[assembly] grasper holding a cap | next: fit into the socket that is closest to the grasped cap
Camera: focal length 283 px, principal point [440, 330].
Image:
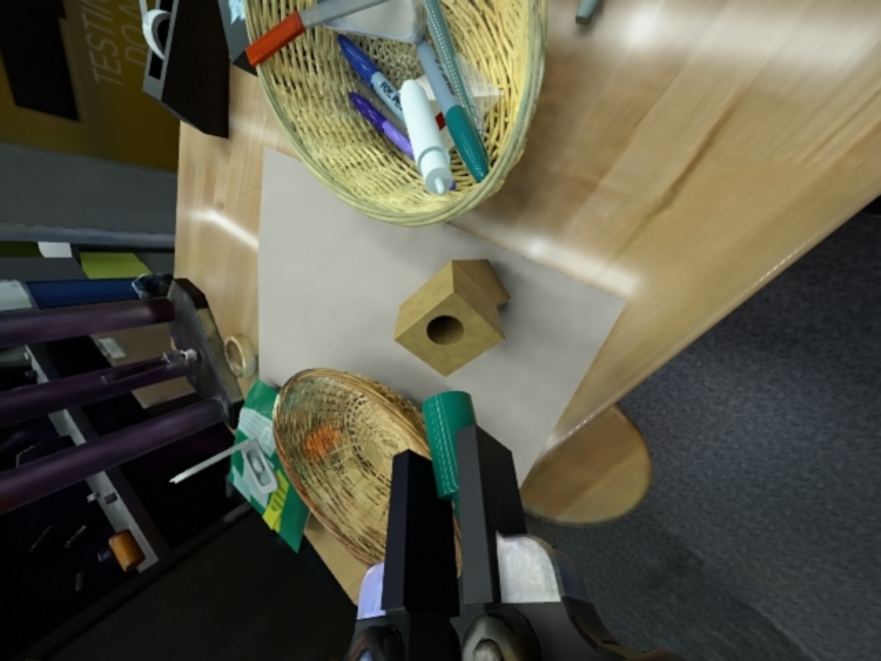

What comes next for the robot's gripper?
Swing the cap's rear end 10° left and 14° toward the camera, pivoting on its leading end. Shift the cap 5.2 mm away from the camera. Then guide it straight in.

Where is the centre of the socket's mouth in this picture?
[445, 330]

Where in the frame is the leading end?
[447, 402]

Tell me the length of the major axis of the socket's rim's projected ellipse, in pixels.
37

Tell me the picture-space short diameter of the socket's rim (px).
29

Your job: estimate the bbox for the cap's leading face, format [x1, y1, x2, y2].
[422, 390, 471, 413]

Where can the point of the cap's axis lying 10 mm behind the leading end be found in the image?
[452, 429]

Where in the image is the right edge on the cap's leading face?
[471, 398]

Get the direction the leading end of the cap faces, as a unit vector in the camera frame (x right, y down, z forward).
[-0.17, -0.77, 0.61]

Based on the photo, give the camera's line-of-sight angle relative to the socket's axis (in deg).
38

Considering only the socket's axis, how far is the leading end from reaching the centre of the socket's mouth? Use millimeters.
49.9 mm

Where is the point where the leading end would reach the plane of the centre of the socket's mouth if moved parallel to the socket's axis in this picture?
[445, 322]

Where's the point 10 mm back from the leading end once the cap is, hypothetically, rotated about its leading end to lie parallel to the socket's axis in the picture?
[447, 426]
